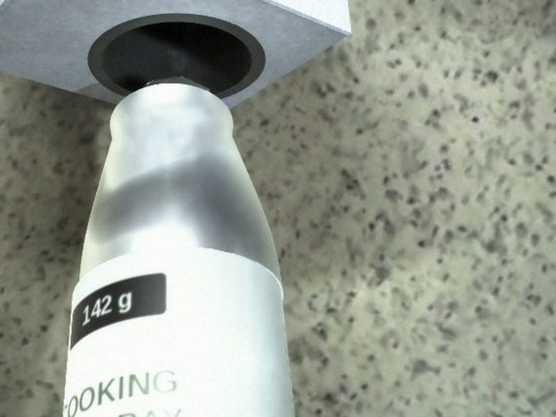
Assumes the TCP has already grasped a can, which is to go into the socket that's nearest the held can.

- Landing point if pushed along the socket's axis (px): (173, 73)
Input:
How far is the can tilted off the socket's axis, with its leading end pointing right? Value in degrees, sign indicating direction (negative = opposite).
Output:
-1
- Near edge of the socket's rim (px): (176, 21)
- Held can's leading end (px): (173, 105)
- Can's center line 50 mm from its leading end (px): (175, 243)
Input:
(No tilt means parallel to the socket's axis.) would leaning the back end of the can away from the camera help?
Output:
yes
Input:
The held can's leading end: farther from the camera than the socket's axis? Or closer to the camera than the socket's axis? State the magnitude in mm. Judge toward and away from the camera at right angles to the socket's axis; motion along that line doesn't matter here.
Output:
Farther, 6 mm
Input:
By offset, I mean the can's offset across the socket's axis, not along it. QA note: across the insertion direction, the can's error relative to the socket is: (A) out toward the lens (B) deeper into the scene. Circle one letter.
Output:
B
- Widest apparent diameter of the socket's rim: 150 px
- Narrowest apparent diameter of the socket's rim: 77 px
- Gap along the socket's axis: 11 mm
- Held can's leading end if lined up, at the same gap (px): (176, 96)
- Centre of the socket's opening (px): (176, 64)
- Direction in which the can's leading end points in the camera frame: [-0.03, -0.77, 0.64]
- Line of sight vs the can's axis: 48 deg
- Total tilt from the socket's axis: 15 deg
